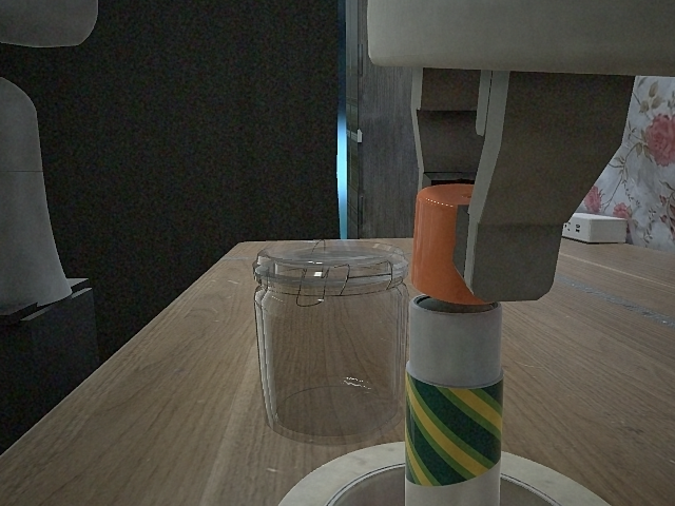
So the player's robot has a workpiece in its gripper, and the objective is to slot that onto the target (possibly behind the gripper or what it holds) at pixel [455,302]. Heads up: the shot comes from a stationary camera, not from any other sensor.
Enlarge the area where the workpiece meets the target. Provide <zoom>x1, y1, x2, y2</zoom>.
<zoom>350, 150, 550, 350</zoom>
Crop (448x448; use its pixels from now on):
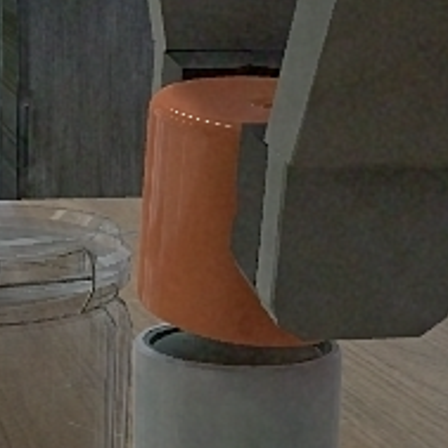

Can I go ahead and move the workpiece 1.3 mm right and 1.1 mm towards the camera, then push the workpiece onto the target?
Not yet. That move goes the wrong way. Tilt the workpiece's upper end 4.1° left and 11.3° away from the camera, pivoting on its leading end. Move the workpiece 1.3 mm left and 1.1 mm towards the camera. Then slide it straight on.
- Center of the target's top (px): (236, 341)
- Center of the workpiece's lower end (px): (247, 297)
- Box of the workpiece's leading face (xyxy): [136, 255, 364, 346]
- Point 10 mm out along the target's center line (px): (237, 259)
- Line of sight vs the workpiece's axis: 66.7°
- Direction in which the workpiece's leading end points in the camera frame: [-0.01, 0.93, 0.35]
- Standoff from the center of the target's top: 5.2 mm
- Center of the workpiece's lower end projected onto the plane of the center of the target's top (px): (247, 339)
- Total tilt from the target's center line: 12.1°
